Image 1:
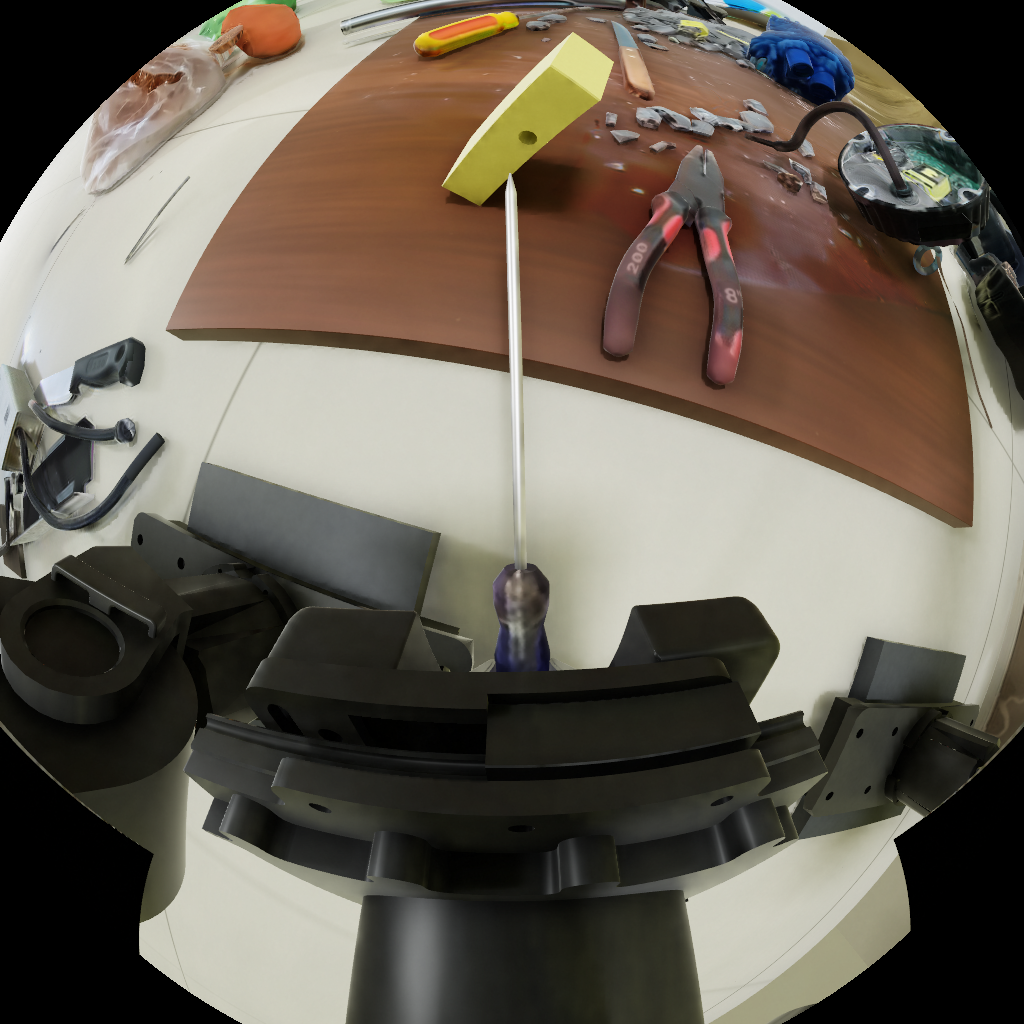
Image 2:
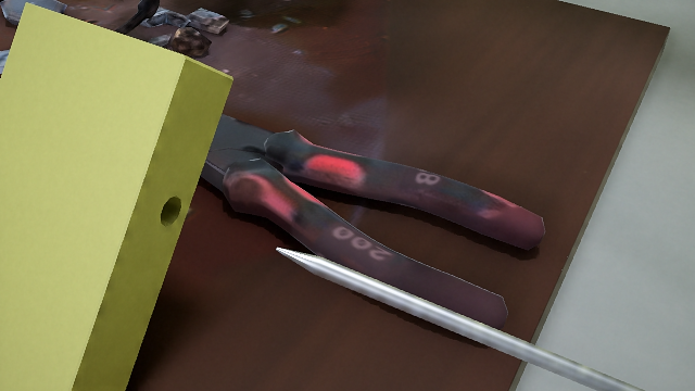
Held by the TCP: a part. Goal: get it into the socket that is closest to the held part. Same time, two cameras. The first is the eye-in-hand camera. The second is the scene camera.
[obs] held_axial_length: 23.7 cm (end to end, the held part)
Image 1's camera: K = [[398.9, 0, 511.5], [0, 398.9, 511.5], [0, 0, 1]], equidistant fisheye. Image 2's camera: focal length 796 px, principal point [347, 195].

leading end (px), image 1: [510, 173]
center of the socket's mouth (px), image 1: [527, 137]
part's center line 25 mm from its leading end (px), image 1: [511, 223]
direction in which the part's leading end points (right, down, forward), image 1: [-0.03, -0.98, -0.19]
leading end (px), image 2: [276, 248]
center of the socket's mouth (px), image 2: [171, 211]
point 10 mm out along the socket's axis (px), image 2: [202, 224]
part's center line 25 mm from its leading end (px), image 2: [372, 288]
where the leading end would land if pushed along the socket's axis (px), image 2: [172, 204]
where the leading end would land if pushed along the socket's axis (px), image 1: [529, 135]
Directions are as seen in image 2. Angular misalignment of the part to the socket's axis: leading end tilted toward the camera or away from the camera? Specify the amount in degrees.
20.9° toward
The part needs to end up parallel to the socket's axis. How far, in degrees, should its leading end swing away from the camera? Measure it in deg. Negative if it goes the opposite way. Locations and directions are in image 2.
20.9
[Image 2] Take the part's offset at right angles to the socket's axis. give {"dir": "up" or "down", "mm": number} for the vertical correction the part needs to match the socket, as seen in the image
{"dir": "down", "mm": 1.6}
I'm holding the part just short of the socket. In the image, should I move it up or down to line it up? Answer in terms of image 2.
down
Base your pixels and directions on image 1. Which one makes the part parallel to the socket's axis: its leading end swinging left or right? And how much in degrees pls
19.1° right
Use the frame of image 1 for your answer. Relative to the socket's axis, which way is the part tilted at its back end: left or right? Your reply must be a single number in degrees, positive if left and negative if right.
-19.1
